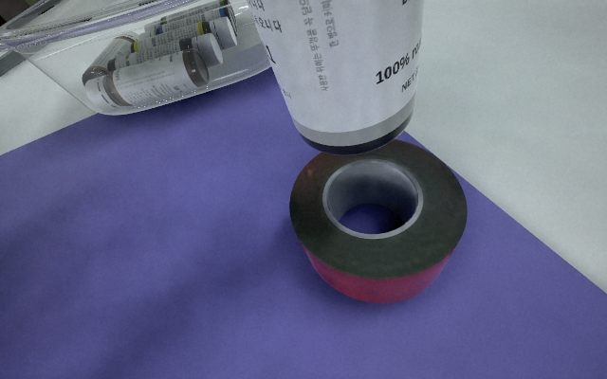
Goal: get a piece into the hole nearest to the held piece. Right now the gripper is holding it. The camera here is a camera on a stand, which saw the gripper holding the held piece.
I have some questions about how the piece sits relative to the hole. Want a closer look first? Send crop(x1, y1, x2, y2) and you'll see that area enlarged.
crop(200, 0, 570, 370)
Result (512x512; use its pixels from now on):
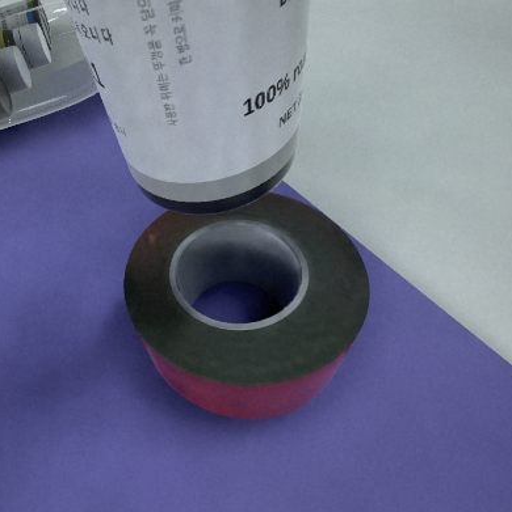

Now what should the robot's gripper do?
Tilt the piece's top 4.2 deg to the right and 2.0 deg further from the camera, pivoting on its lower end. Move the piece 3.9 mm to the right and 2.8 mm further from the camera. Then guide it straight in.

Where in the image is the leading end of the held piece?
(211, 160)

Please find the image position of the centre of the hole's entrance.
(235, 268)

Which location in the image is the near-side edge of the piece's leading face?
(210, 219)

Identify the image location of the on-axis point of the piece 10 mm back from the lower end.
(202, 99)

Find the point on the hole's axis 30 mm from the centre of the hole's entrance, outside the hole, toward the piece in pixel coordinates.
(237, 160)

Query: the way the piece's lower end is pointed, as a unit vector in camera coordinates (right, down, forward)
[0.27, 0.55, 0.79]

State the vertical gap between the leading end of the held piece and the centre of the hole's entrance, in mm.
32.7

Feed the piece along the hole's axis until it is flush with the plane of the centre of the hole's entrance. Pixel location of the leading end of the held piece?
(217, 279)
